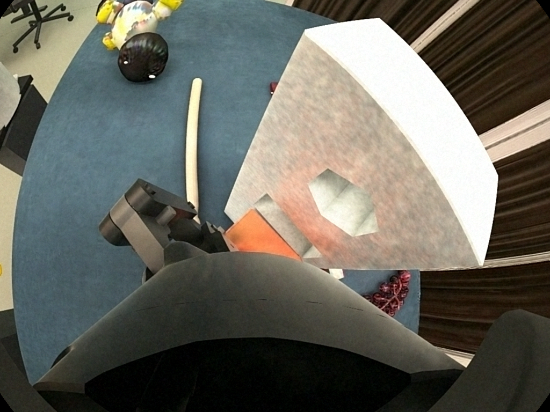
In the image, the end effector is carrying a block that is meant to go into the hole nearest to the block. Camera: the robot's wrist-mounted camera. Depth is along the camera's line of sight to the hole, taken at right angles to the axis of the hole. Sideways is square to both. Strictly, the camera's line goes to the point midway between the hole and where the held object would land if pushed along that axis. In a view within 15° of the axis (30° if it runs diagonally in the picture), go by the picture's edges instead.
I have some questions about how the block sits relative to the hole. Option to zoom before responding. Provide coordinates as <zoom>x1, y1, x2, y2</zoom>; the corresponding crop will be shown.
<zoom>220, 180, 350, 310</zoom>
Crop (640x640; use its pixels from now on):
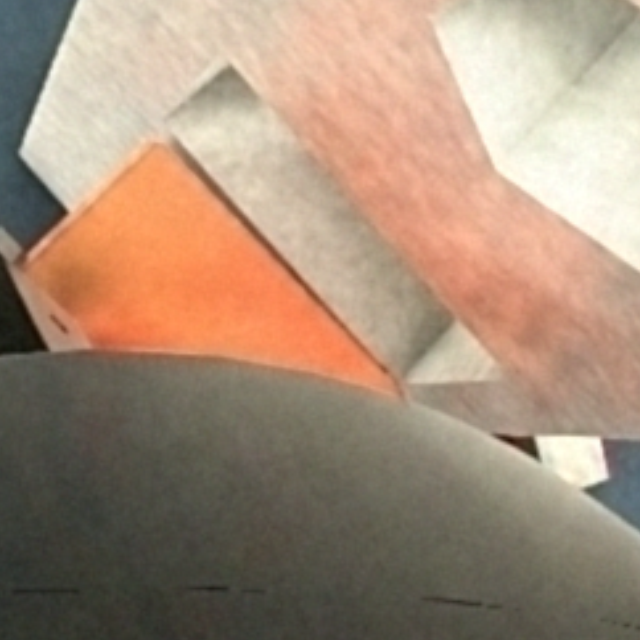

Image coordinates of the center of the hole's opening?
x=321, y=239

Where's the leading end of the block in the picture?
x=286, y=272

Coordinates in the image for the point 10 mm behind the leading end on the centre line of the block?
x=239, y=317

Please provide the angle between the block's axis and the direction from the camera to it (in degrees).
87.4

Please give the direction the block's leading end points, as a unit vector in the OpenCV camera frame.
[0.72, -0.69, 0.12]

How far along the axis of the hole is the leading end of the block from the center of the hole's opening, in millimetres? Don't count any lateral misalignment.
6.2 mm

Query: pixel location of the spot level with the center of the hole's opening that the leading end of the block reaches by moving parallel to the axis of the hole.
x=313, y=245

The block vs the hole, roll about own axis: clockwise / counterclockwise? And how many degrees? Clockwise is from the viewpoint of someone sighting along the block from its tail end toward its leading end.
3.2 degrees clockwise

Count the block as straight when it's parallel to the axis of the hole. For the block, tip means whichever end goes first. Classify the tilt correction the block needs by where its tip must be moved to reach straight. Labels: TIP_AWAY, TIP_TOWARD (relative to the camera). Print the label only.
TIP_AWAY

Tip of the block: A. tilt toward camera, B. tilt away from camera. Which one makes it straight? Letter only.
B

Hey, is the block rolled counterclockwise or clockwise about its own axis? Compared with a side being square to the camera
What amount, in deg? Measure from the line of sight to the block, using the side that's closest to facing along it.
11.2 degrees clockwise

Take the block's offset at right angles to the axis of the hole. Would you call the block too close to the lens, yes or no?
No

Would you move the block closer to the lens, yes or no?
Yes
